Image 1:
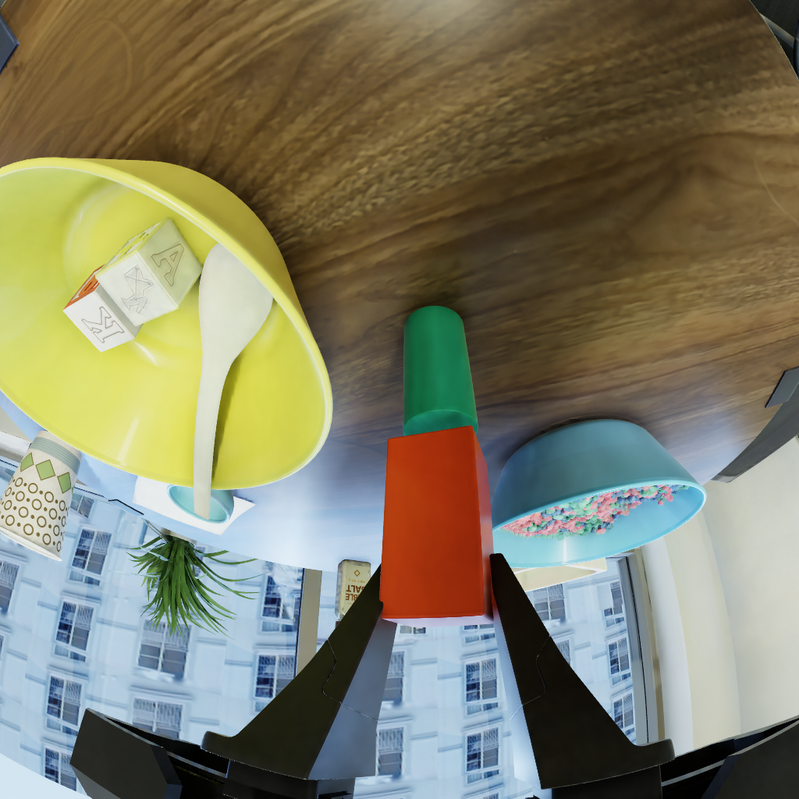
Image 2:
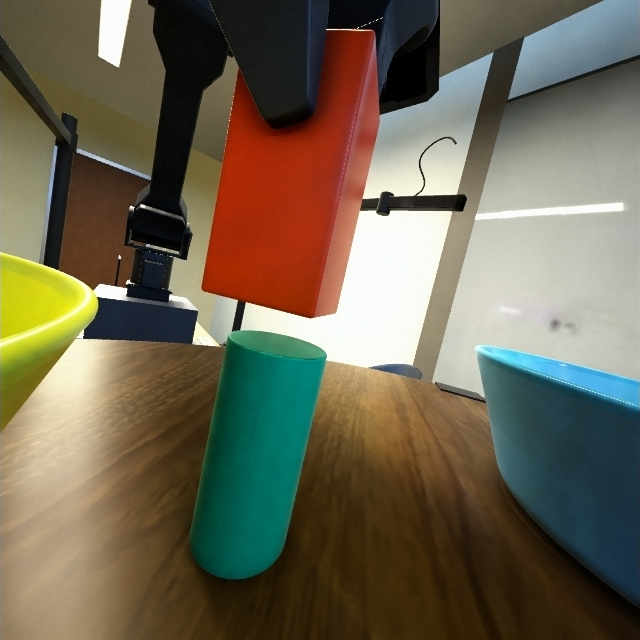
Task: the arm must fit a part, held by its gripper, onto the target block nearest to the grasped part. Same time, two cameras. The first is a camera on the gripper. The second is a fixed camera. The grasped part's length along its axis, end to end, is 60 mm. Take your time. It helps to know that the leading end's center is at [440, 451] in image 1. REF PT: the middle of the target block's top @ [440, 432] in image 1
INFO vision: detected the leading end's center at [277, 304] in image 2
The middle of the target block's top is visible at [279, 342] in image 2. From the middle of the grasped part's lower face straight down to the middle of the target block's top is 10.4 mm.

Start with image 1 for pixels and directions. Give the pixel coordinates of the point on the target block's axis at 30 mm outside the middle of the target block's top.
[443, 506]
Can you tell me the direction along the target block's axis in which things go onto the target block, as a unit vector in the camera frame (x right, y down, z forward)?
[0.02, -0.80, 0.61]
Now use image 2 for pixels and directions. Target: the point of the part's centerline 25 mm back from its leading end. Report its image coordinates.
[296, 215]
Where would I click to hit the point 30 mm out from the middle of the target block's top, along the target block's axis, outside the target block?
[302, 236]
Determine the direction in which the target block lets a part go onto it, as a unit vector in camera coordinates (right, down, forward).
[-0.23, 0.97, 0.11]
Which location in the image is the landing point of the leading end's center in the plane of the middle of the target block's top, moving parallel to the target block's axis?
[269, 339]
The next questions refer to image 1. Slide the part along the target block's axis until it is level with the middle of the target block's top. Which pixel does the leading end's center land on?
[439, 427]
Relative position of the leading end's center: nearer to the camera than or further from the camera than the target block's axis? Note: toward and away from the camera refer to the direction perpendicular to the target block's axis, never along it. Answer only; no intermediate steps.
nearer
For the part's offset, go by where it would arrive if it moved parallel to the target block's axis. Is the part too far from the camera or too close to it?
Too close to the camera, by 3.2 mm.
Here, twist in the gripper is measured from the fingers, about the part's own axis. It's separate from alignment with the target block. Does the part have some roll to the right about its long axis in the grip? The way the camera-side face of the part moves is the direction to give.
no
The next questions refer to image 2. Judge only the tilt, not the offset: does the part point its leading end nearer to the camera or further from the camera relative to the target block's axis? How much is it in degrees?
0°
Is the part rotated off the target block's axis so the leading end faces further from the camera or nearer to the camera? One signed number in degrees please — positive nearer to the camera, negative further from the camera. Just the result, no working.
0
